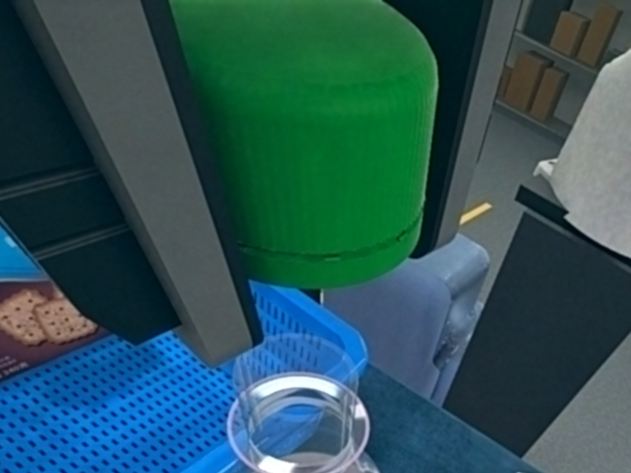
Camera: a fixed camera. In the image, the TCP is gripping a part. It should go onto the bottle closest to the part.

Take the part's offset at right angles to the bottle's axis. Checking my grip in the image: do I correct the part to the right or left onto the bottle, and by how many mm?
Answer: Left, 2.3 mm
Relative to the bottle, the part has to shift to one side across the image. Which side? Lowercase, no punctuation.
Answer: left
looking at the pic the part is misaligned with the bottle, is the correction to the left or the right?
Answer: to the left
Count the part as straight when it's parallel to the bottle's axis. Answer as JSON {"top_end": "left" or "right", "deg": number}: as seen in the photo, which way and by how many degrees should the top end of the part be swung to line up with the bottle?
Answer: {"top_end": "right", "deg": 4.8}
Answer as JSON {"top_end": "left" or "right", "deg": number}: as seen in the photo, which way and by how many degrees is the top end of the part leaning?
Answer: {"top_end": "left", "deg": 4.8}
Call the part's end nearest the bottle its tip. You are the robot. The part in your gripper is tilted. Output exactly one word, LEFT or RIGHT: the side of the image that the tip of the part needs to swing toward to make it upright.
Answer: LEFT
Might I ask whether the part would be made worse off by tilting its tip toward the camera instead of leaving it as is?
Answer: No
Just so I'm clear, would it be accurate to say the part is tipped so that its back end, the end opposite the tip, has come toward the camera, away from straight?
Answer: Yes
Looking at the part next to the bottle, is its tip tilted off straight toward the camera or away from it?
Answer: Its tip is tilted off away from the camera.
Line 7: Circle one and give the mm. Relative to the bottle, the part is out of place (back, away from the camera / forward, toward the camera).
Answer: Forward, toward the camera, 3.3 mm
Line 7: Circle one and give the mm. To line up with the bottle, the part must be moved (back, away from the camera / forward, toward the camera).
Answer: Back, away from the camera, 3.3 mm
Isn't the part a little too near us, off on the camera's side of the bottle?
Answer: Yes
